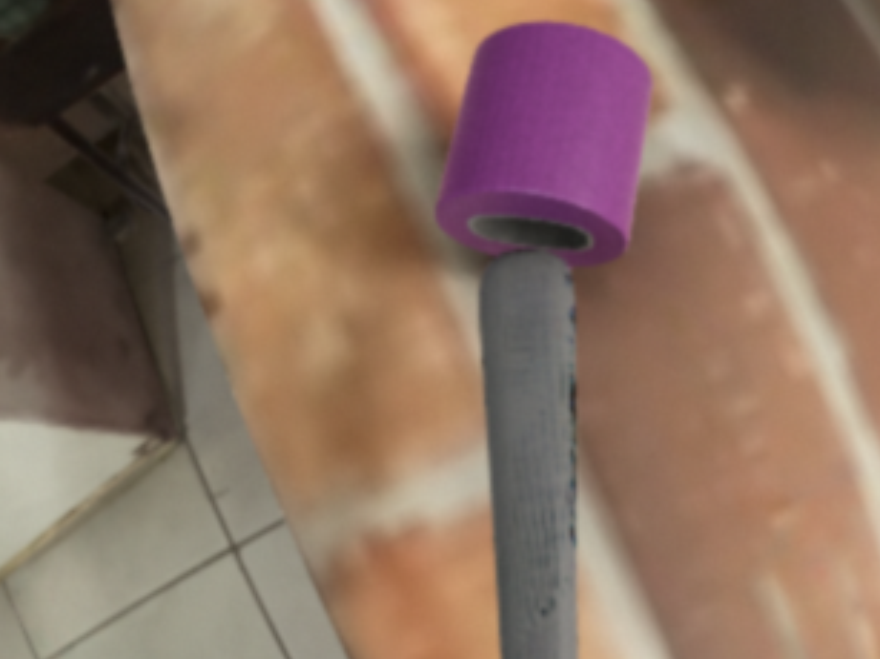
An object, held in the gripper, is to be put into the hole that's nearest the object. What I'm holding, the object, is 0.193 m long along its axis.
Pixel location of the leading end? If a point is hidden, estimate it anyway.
(525, 254)
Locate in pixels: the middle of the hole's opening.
(530, 233)
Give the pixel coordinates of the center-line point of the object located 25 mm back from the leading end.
(530, 400)
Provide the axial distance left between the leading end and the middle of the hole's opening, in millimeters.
4.1
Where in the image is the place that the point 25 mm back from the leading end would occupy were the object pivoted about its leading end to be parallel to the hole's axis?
(498, 402)
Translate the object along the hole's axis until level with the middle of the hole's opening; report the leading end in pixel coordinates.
(529, 232)
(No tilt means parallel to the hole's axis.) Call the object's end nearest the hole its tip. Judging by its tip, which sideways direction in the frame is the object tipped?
Left
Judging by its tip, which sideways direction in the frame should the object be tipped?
Right
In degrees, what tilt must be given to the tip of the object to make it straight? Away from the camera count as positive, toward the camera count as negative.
-8.4°
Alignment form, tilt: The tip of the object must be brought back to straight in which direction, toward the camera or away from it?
The tip must be brought back 8.4° toward the camera.
